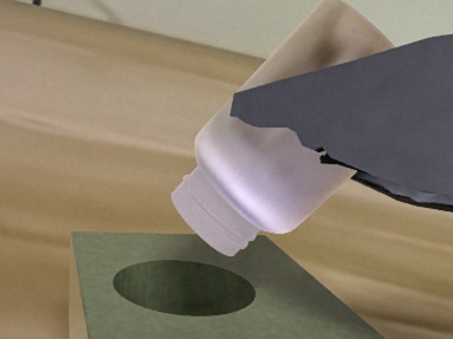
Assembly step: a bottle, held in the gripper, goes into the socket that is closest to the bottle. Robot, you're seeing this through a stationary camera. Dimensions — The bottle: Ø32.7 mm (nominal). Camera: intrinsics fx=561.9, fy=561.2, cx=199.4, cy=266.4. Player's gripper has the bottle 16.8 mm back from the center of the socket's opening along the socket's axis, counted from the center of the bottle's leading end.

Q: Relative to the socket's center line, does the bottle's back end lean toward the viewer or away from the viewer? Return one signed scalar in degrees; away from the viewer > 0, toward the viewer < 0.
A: -3
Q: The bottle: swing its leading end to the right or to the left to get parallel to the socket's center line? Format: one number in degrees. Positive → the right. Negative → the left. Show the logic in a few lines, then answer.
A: Leading end at (203, 223)
50 mm back along its center line: (358, 70)
If it were straight, that would be at (227, 4)
The difference has a component of 138.4 px to the right
At about 4.52 px/mm, that's 138.4 / 4.52 = 30.6 mm
Its back end leans asin(30.6 / 50) = 38° that way, so its leading end points to the left
=> 38
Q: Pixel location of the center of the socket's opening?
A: (184, 284)
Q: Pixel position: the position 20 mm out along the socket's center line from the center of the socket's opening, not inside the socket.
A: (192, 210)
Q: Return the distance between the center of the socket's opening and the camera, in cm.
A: 14.6 cm
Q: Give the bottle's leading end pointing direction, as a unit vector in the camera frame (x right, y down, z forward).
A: [-0.69, 0.66, 0.30]
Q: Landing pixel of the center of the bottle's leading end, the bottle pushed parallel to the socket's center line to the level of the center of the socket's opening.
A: (196, 285)
